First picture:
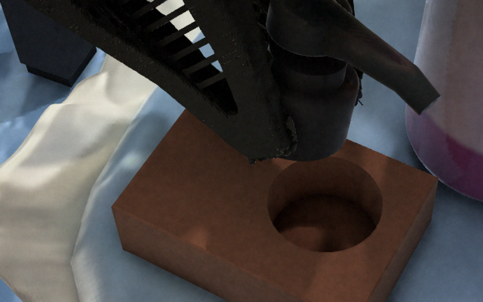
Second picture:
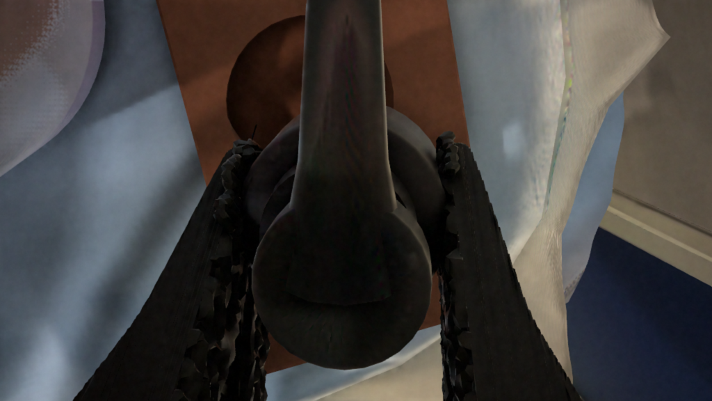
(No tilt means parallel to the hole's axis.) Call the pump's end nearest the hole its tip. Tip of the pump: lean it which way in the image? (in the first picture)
Right

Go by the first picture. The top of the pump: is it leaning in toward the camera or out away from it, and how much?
Out away from the camera, 12 degrees

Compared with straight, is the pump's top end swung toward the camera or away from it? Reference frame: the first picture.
The top end is swung away from the camera.

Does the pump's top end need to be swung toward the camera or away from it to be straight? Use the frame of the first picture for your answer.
The top end needs to be swung toward the camera.

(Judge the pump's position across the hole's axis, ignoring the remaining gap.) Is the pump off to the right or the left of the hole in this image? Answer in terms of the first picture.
The left

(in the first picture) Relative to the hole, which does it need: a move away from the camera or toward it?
toward
